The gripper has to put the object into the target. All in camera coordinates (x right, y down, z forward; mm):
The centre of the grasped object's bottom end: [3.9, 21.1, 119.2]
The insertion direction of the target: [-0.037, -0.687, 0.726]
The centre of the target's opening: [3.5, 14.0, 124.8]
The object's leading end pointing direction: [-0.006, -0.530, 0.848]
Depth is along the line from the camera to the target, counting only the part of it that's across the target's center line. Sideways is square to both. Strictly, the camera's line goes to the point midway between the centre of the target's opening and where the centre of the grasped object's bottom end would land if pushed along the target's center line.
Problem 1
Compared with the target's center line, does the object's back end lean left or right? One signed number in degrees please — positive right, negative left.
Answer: -1
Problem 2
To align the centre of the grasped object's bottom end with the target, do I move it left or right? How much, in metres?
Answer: 0.0000 m
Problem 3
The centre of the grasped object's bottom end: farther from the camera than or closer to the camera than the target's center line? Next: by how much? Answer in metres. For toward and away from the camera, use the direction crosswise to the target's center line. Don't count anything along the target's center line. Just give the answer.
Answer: farther, 0.0012 m
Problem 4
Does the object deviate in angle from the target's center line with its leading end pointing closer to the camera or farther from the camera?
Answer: farther
